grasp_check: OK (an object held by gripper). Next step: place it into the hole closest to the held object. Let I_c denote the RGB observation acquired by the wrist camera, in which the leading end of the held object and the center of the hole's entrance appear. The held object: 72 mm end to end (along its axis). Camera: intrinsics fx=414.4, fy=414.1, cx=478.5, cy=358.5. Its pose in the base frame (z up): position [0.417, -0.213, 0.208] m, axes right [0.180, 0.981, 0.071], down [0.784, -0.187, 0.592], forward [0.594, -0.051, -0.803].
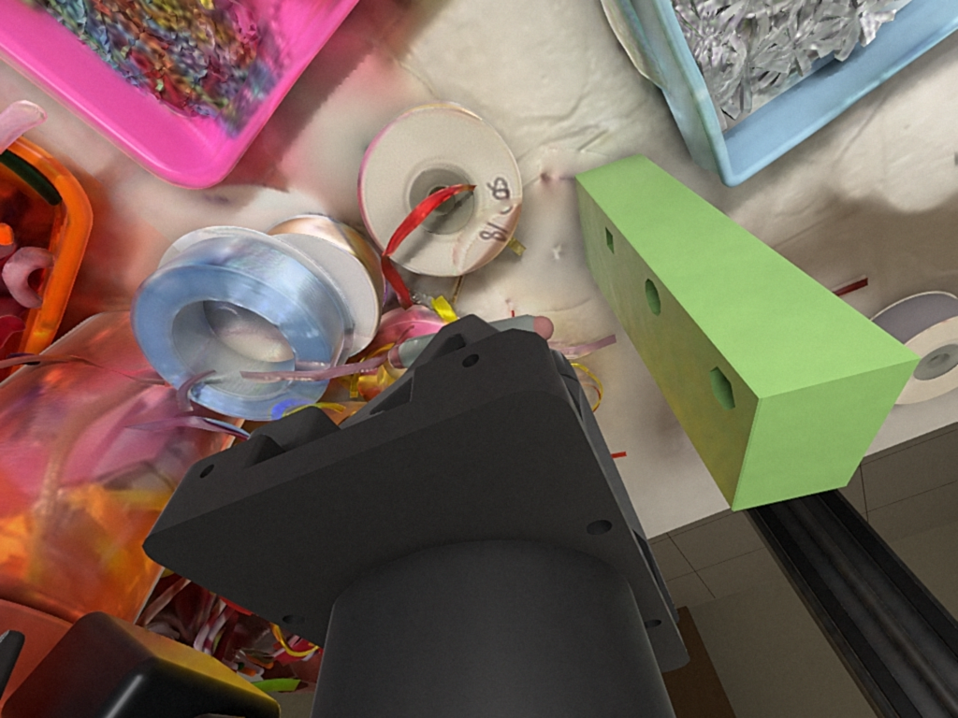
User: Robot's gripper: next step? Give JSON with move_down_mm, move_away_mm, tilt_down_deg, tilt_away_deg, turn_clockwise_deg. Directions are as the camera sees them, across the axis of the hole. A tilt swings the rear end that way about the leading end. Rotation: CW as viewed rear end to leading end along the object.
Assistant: {"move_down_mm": -0.1, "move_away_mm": -3.9, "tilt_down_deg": 5, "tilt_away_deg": -22, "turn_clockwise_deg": 0}
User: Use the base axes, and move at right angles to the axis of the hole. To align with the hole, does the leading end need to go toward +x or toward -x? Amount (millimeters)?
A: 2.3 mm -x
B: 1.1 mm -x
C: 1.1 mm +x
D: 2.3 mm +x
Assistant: A
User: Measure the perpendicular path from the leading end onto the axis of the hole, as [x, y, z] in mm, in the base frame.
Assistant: [-2.3, -0.3, 3.1]
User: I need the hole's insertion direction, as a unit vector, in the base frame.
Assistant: [-0.11, 0.99, 0.00]
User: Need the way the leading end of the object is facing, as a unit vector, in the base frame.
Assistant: [-0.24, 0.91, 0.35]
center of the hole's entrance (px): (652, 297)
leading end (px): (552, 326)
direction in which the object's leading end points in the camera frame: [0.87, -0.15, -0.47]
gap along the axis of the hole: 32.8 mm
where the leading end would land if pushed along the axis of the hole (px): (649, 298)
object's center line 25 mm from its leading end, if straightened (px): (482, 346)
